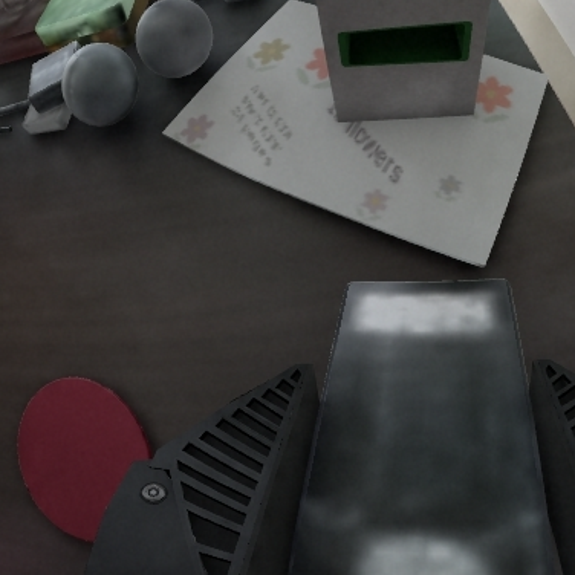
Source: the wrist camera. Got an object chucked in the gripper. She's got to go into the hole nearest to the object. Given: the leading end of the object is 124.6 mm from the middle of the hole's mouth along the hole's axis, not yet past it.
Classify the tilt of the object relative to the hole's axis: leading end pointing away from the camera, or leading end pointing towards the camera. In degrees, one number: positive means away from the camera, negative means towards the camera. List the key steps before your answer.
If it were straight, the object would be seen about 73° from end-on
It's seen about 46° from end-on
Its back end leans 73 - 46 = 27° towards the camera, so its leading end points away from the camera
So: 27
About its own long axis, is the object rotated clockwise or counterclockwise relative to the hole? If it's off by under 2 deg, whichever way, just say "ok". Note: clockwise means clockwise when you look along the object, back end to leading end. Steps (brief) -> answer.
Across its leading end, its midline runs from (349, 294) to (505, 295)
Matched to the hole, that would run from (349, 294) to (505, 295)
So it's rolled about 0°
So: ok
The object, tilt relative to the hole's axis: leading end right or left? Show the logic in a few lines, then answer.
Leading end at (427, 297)
50 mm back along its center line: (424, 427)
If it were straight, that would be at (440, 443)
The difference has a component of 13.5 px left
At about 3.6 px/mm, that's 13.5 / 3.6 = 3.8 mm
Its back end leans asin(3.8 / 50) = 4° that way, so its leading end points right
So: Right
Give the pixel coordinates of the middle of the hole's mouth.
(405, 44)
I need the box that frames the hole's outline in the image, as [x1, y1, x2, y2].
[345, 24, 465, 64]
